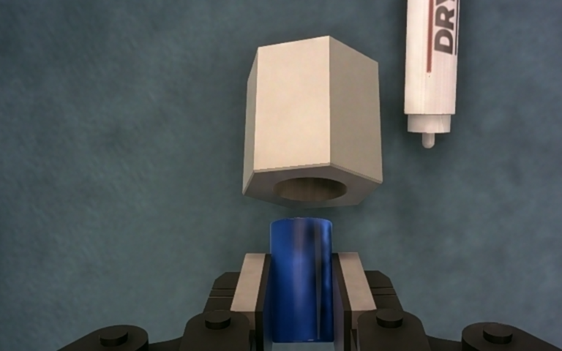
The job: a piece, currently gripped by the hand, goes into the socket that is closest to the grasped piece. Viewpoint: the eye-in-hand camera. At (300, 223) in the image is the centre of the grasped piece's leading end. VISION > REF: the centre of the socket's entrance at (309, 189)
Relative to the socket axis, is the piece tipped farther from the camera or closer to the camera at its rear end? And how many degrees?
farther, 4°

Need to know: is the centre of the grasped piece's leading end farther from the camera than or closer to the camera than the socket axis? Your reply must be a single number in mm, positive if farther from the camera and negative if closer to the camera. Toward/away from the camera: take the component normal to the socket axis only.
9.8

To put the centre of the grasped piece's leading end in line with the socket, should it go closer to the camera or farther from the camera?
closer

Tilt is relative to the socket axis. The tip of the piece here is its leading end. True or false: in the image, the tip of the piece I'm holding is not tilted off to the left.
False

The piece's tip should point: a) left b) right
b
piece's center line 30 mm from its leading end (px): (303, 341)
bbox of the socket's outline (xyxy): [272, 177, 348, 201]
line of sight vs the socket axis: 72°
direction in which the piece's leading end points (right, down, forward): [-0.01, -0.96, 0.27]
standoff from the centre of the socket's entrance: 6.1 mm
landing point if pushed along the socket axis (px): (301, 201)
